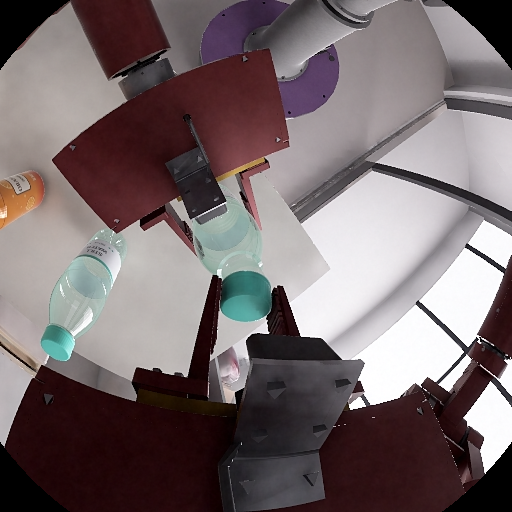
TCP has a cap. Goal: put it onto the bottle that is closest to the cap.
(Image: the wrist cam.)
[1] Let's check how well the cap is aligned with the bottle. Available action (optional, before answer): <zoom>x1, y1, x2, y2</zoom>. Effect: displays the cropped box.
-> <zoom>180, 200, 290, 310</zoom>
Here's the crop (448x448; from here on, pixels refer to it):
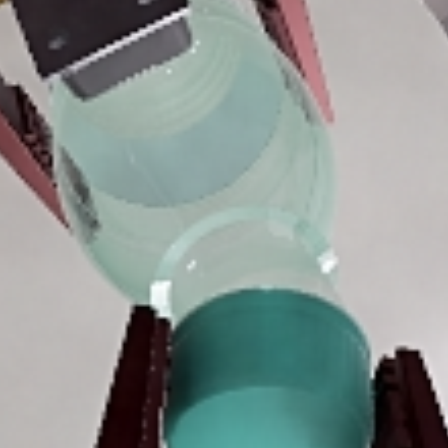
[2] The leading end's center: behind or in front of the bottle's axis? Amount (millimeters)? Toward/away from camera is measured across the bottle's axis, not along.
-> 2 mm behind
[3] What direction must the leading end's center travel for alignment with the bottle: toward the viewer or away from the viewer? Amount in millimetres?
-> 2 mm toward
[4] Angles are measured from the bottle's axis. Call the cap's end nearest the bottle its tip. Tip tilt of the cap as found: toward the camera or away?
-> As found, the tip is tilted 8.0° toward the camera.
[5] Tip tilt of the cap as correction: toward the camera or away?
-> As correction, the tip should be tilted 8.0° away from the camera.
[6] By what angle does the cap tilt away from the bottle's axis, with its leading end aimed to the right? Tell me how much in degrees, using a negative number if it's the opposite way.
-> 16.7
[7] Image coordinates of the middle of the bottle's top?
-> [247, 294]
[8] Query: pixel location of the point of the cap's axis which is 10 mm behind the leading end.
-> [267, 408]
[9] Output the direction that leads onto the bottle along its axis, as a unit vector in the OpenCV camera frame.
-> [-0.27, -0.47, 0.84]
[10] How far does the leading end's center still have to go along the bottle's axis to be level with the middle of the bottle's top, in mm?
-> 16 mm
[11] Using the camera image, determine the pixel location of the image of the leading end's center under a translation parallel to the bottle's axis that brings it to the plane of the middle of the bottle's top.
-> [246, 305]
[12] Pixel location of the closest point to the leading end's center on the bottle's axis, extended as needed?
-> [269, 347]
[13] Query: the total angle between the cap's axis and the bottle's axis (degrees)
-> 18.5
